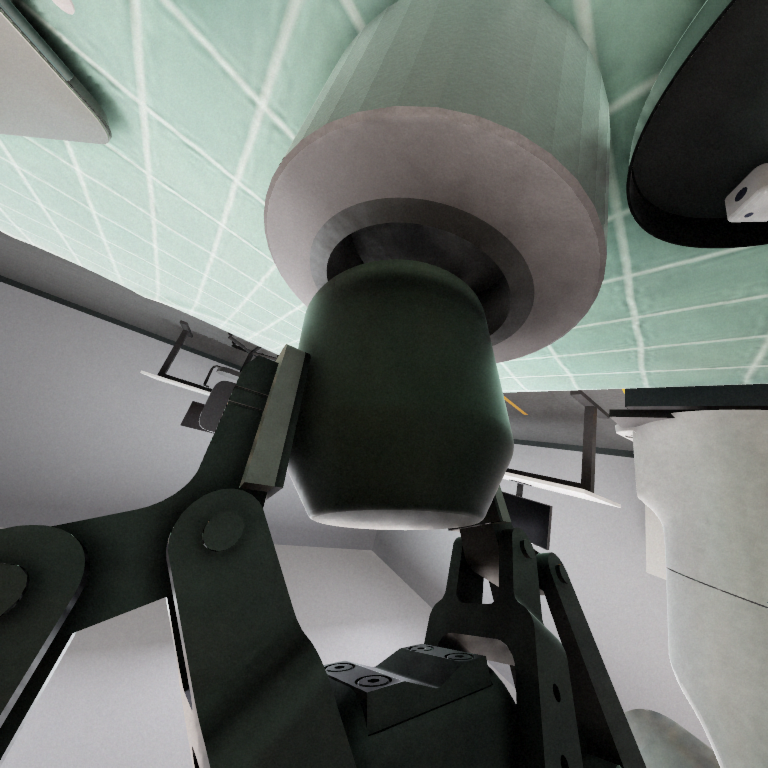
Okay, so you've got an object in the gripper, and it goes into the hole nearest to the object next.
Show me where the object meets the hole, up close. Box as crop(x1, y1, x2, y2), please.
crop(240, 120, 680, 560)
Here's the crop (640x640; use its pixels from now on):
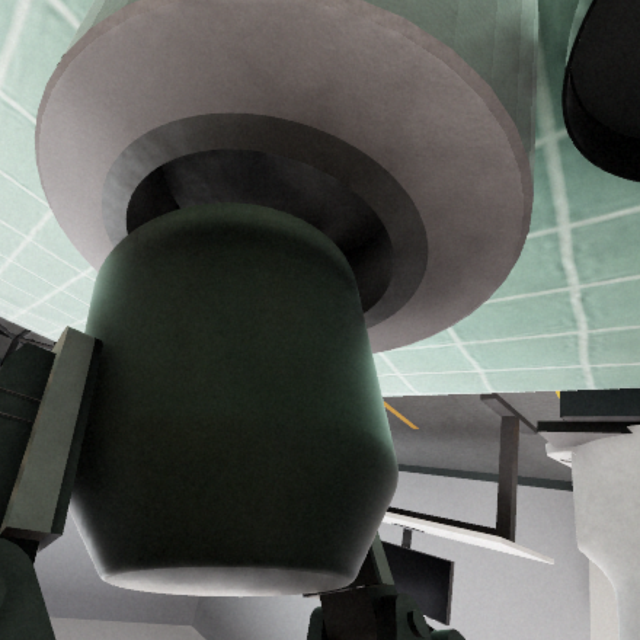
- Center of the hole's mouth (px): [250, 269]
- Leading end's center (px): [223, 328]
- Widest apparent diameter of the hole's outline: 273 px
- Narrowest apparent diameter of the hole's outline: 174 px
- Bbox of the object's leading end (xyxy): [91, 202, 358, 398]
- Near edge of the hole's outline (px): [286, 157]
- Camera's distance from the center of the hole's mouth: 11.3 cm
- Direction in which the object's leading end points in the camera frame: [0.02, -0.82, 0.58]
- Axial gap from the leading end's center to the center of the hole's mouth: 18.7 mm
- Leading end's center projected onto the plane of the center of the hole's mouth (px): [238, 276]
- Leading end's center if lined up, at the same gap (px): [235, 324]
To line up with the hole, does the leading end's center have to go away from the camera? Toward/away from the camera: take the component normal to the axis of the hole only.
No
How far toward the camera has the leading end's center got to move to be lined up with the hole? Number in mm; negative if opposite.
+5.1
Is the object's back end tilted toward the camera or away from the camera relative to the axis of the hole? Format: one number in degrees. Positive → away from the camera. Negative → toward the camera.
-20
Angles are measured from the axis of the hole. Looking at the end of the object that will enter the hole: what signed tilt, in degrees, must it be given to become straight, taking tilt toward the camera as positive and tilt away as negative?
20°
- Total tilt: 24°
